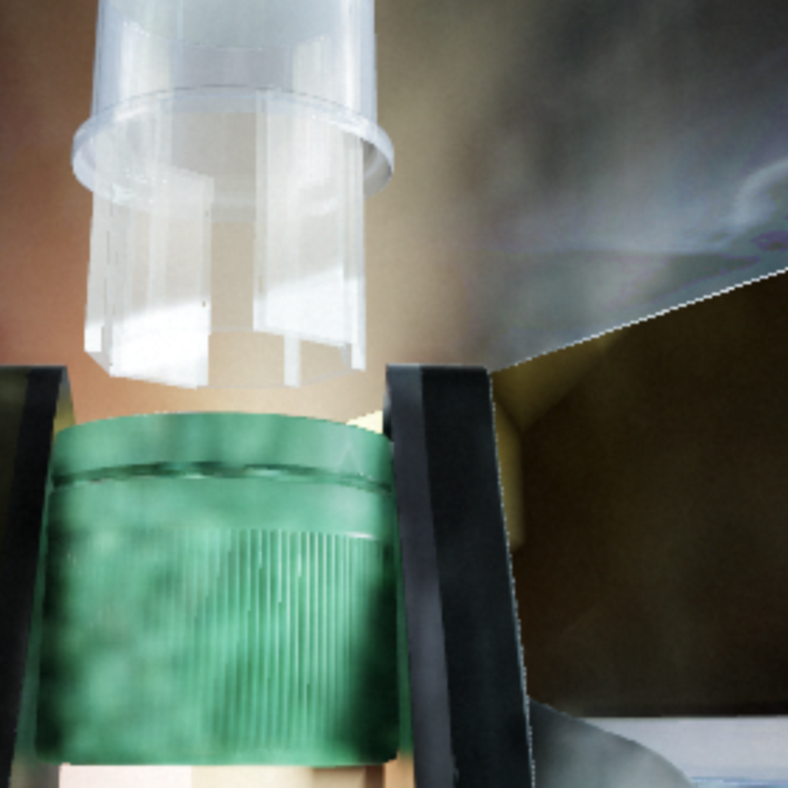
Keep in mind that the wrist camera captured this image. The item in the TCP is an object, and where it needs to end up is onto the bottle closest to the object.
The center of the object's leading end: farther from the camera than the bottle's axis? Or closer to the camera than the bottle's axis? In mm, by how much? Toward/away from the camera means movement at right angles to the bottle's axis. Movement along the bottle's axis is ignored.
Farther, 2.7 mm
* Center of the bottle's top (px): (228, 360)
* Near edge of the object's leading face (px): (223, 410)
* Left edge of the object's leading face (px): (48, 443)
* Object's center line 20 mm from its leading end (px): (215, 746)
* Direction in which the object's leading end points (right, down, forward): [0.00, -0.92, 0.39]
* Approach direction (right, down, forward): [0.01, -0.92, 0.39]
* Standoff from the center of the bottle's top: 5.7 mm
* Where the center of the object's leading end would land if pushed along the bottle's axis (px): (224, 368)
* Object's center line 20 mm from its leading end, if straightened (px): (215, 746)
